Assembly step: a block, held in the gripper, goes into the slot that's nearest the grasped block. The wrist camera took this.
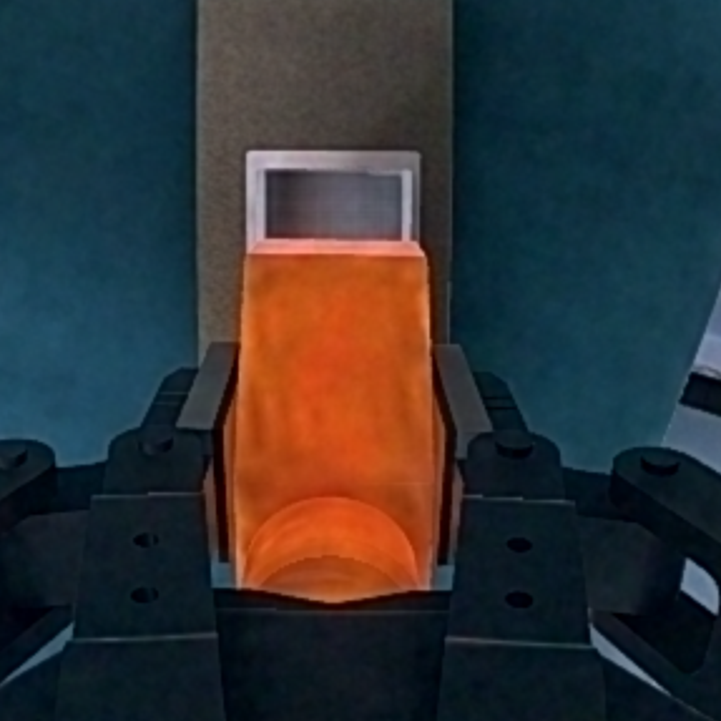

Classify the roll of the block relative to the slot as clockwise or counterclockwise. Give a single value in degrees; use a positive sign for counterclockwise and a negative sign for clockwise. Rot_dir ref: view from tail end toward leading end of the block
0
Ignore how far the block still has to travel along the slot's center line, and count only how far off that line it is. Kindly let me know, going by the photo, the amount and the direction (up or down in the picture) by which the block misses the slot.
Down, 11.8 mm
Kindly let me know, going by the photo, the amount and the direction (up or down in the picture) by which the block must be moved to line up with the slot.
Up, 11.8 mm
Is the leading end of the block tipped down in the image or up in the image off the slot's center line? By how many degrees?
0°
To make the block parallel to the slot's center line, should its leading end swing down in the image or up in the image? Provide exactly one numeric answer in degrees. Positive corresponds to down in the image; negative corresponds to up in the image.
0
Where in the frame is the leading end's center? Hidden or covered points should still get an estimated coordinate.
(335, 400)
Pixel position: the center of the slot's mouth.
(333, 325)
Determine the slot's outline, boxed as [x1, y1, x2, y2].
[255, 169, 411, 470]
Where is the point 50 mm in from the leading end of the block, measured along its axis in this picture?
(333, 507)
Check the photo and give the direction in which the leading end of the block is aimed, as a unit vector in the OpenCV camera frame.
[-0.03, -0.12, 0.99]
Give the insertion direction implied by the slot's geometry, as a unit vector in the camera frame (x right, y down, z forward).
[-0.03, -0.13, 0.99]
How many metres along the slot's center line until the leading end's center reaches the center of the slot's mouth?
Unclear when looking along the axis: about 0.0080 to 0.0280 m. A look from the side would settle it.
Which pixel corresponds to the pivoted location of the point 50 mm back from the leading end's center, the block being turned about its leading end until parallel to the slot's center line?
(335, 509)
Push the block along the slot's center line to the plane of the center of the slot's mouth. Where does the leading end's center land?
(335, 382)
